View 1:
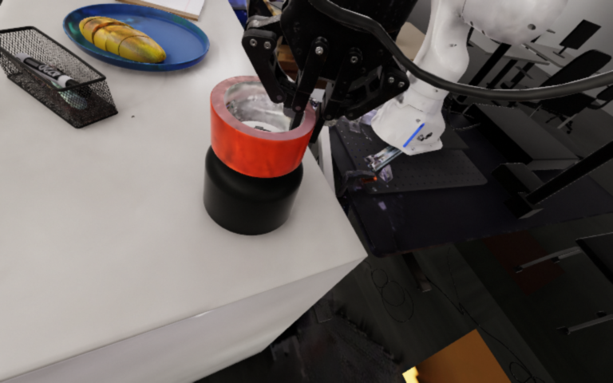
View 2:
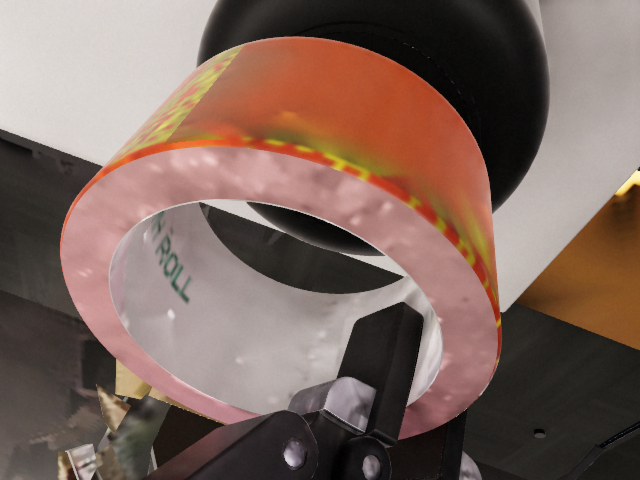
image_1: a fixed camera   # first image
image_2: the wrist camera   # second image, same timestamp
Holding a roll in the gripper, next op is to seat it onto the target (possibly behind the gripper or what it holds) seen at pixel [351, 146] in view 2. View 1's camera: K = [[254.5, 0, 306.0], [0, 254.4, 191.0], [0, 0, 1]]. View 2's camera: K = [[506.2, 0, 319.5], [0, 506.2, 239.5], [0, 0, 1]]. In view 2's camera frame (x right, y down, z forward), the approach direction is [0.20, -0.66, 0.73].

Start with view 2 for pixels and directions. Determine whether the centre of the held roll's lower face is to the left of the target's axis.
Yes
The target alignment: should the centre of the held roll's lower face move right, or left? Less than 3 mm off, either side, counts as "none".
Right
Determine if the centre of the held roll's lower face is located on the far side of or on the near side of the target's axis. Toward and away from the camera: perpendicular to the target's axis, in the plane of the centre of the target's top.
Far side
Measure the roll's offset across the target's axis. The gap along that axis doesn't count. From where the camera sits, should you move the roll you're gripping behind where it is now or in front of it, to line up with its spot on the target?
In front
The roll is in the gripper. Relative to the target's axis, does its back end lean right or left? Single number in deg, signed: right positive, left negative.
0
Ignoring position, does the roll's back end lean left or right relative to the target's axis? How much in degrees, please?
0°
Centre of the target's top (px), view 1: (258, 152)
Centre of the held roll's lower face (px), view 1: (259, 143)
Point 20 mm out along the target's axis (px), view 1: (260, 140)
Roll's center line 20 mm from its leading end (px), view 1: (261, 128)
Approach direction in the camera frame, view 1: [-0.28, 0.60, 0.75]
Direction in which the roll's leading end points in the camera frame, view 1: [-0.27, 0.61, 0.74]
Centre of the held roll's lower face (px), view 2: (315, 205)
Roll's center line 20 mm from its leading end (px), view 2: (299, 250)
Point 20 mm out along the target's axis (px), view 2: (340, 182)
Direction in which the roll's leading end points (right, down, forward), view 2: [0.20, -0.65, 0.73]
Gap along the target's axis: 23.2 mm
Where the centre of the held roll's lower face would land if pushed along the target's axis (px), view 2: (329, 162)
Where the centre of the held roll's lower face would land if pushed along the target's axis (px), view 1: (256, 158)
